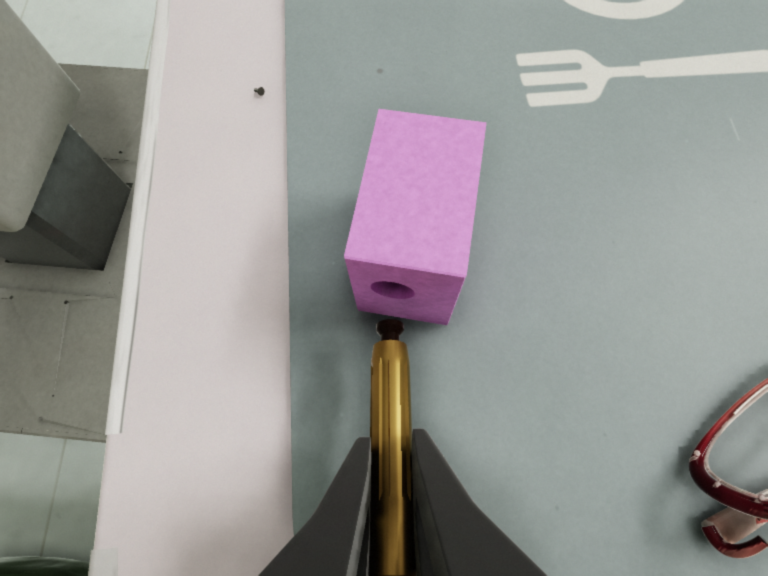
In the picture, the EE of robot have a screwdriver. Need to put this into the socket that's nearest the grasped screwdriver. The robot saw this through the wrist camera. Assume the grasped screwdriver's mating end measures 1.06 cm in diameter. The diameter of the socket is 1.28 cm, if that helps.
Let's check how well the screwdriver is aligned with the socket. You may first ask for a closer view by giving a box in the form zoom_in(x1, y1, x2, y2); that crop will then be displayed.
zoom_in(280, 230, 510, 460)
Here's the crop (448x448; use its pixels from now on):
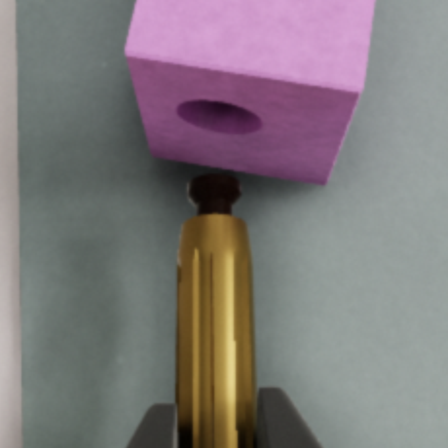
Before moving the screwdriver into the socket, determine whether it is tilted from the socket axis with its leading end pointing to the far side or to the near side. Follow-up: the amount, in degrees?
far side, 12°
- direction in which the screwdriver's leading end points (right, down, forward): [0.00, -0.85, 0.52]
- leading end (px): [214, 184]
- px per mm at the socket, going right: 6.9
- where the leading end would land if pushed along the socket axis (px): [224, 129]
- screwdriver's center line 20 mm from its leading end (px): [215, 316]
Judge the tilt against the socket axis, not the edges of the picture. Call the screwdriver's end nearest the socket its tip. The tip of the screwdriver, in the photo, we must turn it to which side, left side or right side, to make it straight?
right
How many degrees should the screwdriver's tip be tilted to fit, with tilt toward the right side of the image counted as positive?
10°
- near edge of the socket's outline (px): [221, 102]
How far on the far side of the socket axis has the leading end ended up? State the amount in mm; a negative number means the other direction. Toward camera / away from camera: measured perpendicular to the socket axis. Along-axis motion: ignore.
+4.7
